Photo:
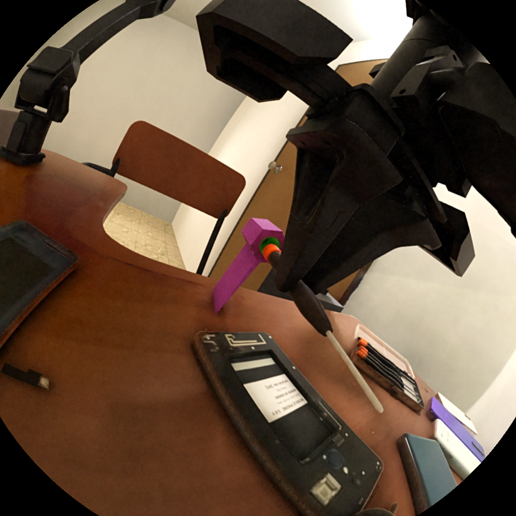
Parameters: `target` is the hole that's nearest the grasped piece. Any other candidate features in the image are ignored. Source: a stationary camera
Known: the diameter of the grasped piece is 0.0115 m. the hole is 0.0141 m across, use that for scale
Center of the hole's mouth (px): (270, 246)
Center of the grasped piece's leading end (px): (270, 251)
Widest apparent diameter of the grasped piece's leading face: 16 px
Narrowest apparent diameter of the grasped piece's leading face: 14 px
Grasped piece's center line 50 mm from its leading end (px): (296, 287)
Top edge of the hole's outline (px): (270, 237)
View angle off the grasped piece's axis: 27°
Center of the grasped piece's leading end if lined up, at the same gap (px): (270, 247)
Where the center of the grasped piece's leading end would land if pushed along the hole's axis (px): (269, 250)
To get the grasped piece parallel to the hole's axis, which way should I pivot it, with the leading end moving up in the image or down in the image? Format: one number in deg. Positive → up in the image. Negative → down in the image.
-1
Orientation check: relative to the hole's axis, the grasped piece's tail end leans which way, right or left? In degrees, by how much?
Left, 1°
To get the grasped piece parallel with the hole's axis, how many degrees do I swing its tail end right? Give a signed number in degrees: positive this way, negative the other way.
1
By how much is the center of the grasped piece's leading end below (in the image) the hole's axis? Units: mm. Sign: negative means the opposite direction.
2.9
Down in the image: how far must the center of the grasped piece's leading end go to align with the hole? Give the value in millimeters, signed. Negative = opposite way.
-2.9
